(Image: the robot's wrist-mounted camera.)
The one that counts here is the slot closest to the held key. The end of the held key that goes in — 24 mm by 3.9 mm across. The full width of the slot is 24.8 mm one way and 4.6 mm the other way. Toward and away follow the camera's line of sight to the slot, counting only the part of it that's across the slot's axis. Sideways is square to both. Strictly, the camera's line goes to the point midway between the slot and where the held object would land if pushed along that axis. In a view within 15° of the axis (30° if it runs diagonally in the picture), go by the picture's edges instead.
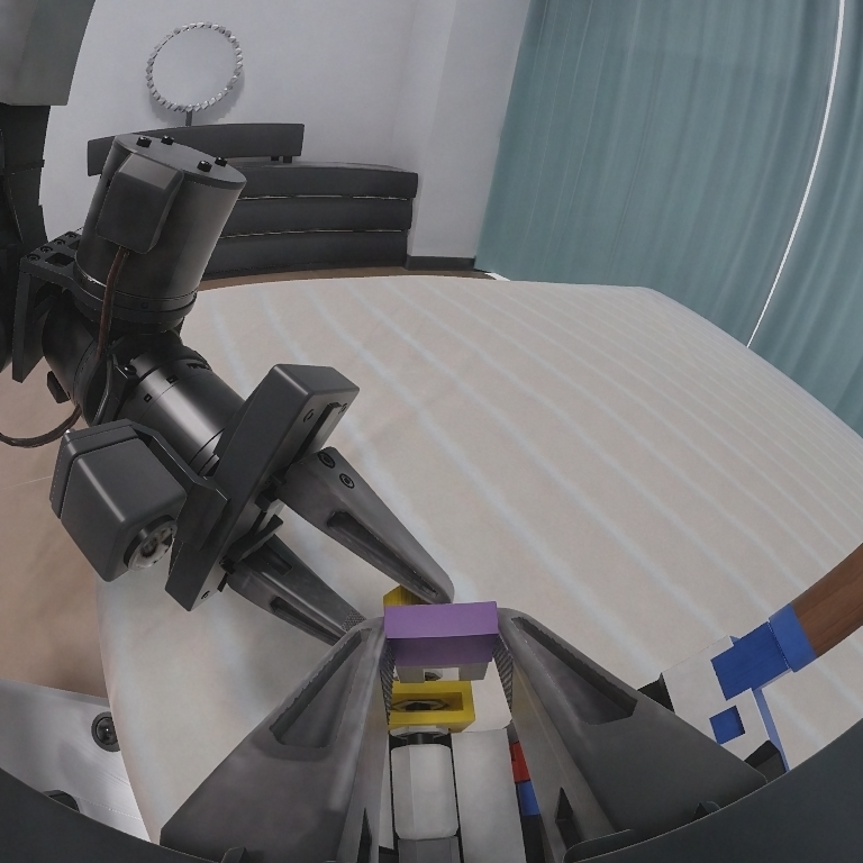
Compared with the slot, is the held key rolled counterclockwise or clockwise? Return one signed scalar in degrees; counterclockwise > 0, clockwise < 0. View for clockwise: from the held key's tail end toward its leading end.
-2
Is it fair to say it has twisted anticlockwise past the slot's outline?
No
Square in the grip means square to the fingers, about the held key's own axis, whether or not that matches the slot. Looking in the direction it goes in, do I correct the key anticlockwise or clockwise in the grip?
anticlockwise
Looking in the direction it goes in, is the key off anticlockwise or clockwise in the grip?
clockwise
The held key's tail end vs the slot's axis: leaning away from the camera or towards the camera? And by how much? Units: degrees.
7° towards
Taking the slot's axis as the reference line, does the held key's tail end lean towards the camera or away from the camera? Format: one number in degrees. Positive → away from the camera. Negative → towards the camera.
-7
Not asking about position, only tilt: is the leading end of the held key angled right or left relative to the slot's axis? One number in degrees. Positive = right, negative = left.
+9
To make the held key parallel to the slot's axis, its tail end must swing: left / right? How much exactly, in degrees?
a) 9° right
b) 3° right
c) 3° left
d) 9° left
a
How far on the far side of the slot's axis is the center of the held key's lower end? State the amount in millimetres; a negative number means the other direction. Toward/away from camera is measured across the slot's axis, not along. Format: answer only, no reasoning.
+4.0
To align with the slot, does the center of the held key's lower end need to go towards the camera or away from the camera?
Towards
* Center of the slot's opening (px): (425, 702)
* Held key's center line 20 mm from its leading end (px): (441, 656)
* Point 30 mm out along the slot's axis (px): (443, 673)
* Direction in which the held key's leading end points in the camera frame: [0.02, 0.78, 0.63]
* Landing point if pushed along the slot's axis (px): (432, 693)
